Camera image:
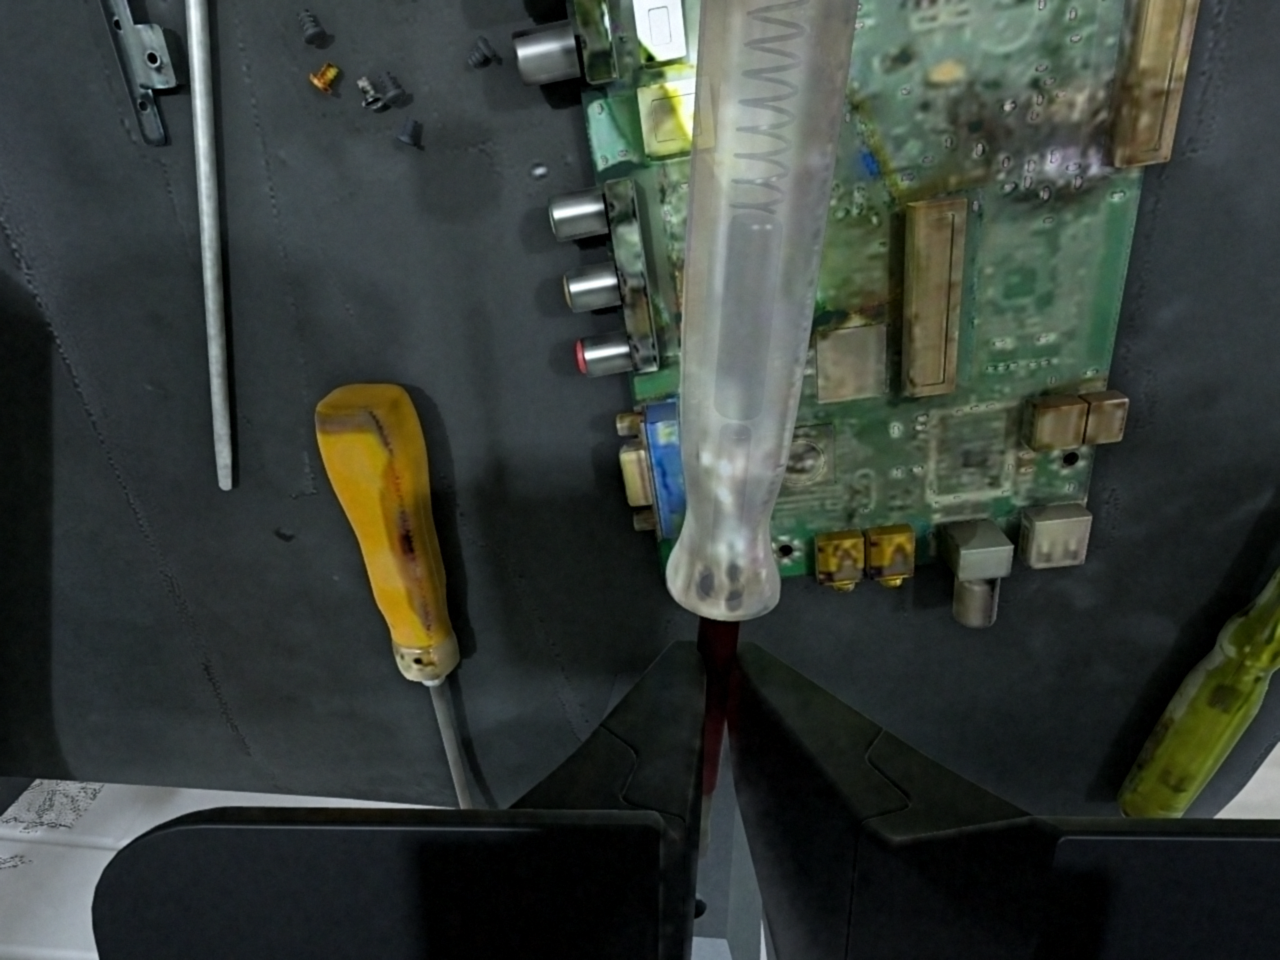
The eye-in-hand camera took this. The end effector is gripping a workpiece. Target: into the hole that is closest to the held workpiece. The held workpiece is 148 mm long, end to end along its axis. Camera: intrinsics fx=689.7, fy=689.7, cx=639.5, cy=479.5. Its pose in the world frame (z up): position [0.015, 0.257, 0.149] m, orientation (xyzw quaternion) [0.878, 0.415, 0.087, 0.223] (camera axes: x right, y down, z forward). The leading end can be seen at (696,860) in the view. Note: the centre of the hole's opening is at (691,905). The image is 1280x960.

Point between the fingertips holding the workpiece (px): (705,673)
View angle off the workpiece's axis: 29°
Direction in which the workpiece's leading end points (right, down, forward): [-0.01, 0.84, 0.54]
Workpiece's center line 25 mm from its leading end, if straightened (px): (671,768)
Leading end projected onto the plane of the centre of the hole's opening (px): (708,903)
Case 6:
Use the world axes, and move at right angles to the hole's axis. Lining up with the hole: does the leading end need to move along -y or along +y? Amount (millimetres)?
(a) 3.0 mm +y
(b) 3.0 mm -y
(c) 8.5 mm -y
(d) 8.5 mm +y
b
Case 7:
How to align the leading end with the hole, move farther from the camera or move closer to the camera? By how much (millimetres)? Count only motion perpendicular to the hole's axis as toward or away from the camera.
0.8 mm farther
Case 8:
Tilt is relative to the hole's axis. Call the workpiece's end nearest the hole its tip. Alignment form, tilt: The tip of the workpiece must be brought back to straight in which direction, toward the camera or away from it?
The tip must be brought back 8° toward the camera.
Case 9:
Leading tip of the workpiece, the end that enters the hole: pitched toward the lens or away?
Away
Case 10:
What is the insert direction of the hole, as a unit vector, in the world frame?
[0.89, -0.47, 0.00]
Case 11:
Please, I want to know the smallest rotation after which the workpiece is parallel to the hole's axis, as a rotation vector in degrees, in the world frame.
[-2, -4, 13]
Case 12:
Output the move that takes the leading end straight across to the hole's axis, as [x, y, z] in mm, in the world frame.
[-1.6, -3.0, 0.0]
